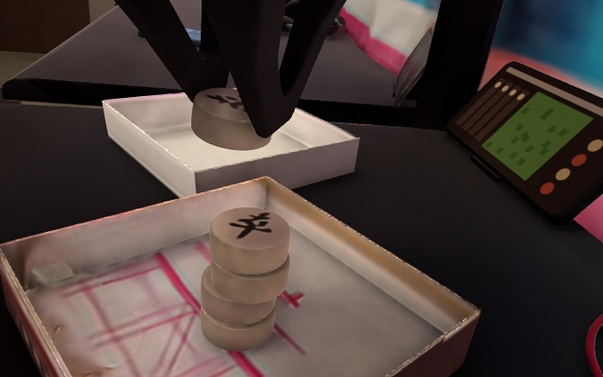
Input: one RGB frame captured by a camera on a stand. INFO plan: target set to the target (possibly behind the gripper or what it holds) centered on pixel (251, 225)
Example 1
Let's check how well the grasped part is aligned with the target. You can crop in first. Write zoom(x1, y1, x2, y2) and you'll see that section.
zoom(110, 40, 320, 250)
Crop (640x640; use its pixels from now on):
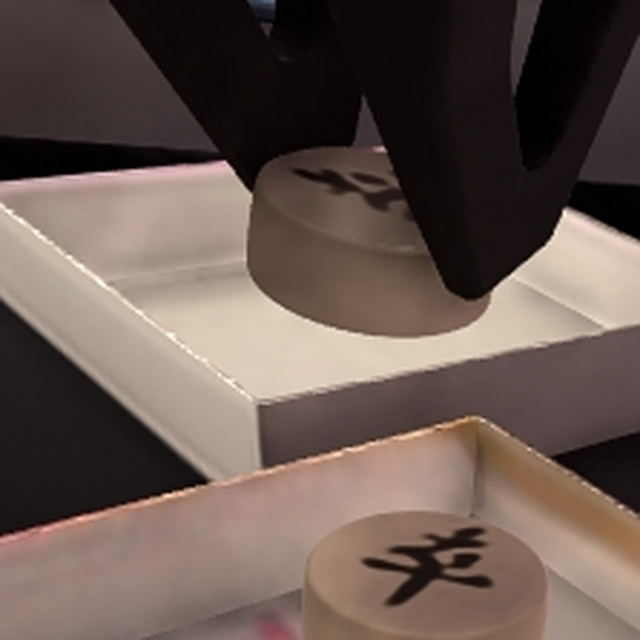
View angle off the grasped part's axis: 65°
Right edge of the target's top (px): (550, 572)
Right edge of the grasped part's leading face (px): (489, 303)
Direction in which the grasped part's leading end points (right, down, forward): [-0.21, 0.84, 0.49]
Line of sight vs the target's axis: 59°
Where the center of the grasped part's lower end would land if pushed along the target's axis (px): (357, 498)
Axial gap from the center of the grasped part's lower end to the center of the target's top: 2.65 cm
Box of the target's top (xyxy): [305, 507, 549, 632]
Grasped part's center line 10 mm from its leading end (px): (383, 197)
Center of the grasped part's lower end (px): (369, 283)

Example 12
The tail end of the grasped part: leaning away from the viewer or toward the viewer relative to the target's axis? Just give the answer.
Toward

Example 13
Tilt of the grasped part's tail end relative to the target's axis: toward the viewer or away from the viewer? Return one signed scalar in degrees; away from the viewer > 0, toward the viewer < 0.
-4
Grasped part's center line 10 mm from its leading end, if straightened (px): (374, 193)

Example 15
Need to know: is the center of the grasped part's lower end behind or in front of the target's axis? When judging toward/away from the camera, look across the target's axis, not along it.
Behind
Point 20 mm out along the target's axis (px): (442, 398)

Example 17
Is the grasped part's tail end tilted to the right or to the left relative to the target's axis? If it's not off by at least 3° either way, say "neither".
Right

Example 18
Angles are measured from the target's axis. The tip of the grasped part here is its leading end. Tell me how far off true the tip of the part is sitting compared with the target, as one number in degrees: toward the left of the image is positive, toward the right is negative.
5°
